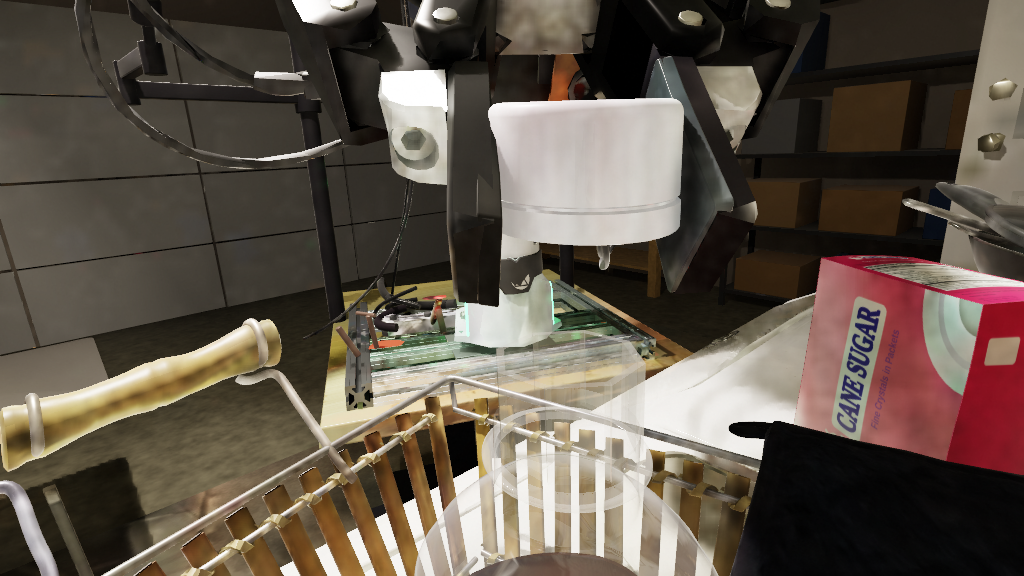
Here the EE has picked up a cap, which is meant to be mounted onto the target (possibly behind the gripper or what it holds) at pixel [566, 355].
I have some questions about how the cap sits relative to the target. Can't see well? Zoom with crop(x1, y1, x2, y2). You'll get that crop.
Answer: crop(350, 10, 850, 510)
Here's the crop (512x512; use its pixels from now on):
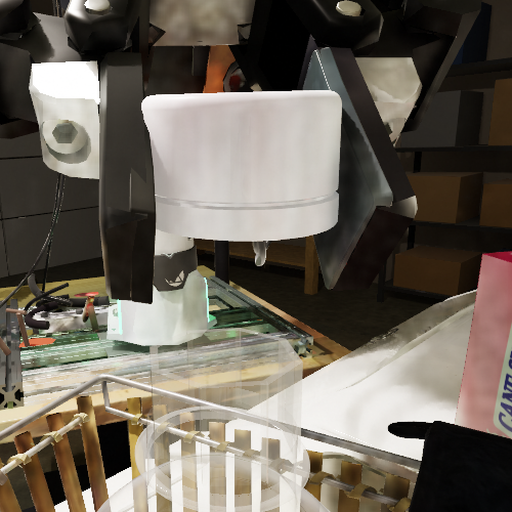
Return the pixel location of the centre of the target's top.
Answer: (221, 353)
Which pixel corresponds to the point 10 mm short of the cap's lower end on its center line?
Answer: (237, 155)
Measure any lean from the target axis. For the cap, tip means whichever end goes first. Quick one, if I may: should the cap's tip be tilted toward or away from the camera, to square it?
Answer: Toward
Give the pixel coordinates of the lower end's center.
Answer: (236, 217)
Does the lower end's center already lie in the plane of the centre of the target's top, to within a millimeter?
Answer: no
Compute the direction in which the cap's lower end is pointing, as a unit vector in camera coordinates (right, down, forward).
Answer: [0.03, 0.94, 0.34]
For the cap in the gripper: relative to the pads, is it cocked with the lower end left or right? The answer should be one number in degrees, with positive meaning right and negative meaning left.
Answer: +1
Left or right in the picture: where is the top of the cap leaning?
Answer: Right
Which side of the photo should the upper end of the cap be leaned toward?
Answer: The left.
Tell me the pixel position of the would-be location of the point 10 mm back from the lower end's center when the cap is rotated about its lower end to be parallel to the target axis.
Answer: (236, 155)
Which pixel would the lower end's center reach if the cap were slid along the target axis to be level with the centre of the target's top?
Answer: (237, 345)
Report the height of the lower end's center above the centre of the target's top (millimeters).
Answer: 23 mm
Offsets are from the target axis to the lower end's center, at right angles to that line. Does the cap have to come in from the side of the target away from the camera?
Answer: Yes
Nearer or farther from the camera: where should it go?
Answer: nearer
